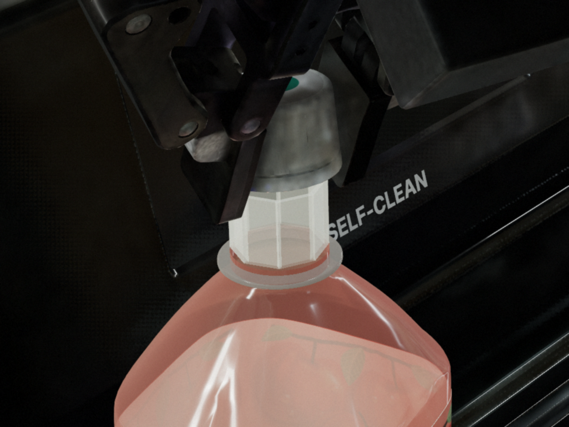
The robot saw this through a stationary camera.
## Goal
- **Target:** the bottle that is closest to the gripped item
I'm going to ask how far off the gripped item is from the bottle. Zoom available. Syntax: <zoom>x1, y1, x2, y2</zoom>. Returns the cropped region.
<zoom>220, 60, 440, 280</zoom>
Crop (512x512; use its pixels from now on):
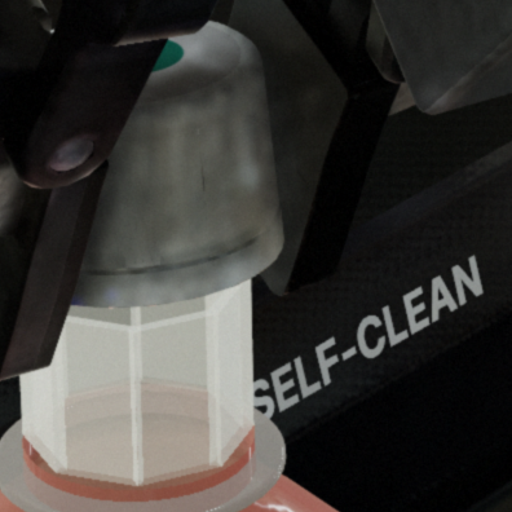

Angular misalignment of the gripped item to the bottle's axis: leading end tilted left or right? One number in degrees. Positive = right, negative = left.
3

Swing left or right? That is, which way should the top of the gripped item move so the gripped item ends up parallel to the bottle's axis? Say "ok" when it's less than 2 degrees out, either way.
Right

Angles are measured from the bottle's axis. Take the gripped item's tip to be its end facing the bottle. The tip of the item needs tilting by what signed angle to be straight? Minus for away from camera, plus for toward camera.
-3°

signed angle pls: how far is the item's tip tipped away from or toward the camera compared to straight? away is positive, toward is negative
-3°

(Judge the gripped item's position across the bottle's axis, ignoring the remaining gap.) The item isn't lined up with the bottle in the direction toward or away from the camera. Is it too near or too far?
Too near

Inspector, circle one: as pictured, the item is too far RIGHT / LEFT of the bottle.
Right

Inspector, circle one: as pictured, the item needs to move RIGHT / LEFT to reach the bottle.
Left
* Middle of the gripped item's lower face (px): [142, 254]
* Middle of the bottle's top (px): [134, 276]
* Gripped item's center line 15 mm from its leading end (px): [129, 129]
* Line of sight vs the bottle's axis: 63 degrees
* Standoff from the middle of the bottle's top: 3.6 mm
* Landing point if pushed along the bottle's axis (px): [144, 283]
